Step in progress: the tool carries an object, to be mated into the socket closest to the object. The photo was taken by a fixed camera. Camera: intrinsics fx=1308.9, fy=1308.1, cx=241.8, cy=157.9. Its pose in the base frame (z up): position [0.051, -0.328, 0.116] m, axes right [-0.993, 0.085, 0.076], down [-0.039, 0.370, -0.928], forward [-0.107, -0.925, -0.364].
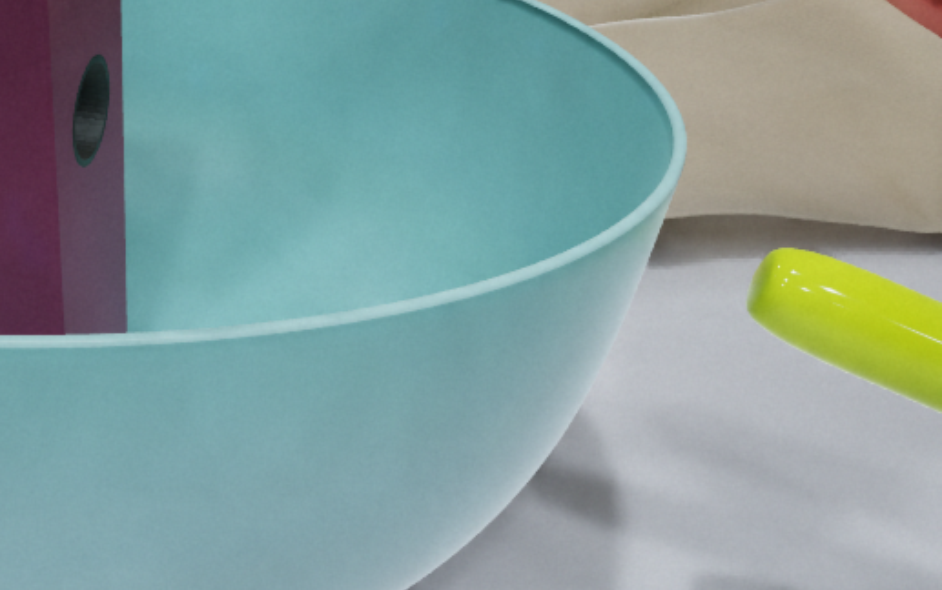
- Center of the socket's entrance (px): (91, 110)
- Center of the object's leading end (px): (759, 279)
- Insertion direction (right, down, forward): [-0.97, -0.15, 0.18]
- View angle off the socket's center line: 73°
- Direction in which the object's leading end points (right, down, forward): [-0.91, -0.40, 0.13]
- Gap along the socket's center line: 84.7 mm
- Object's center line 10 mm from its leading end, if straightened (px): (849, 293)
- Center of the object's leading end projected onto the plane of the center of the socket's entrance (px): (70, 170)

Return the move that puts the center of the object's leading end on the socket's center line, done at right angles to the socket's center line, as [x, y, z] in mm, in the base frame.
[-2.4, -7.6, 5.5]

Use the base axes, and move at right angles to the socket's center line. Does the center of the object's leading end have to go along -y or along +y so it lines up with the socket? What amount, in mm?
7.6 mm -y

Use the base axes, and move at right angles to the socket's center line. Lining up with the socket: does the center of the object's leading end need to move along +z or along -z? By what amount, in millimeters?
5.5 mm +z

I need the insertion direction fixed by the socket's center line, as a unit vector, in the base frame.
[0.95, -0.30, 0.00]

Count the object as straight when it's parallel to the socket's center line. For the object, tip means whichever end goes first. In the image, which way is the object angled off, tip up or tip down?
Tip up

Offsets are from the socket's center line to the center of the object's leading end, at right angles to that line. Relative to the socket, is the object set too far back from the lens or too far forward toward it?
Too far forward toward the lens, 5.4 mm.

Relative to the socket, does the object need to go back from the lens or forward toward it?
Back from the lens, 5.4 mm.

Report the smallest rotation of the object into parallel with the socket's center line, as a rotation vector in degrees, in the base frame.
[4, 14, 3]
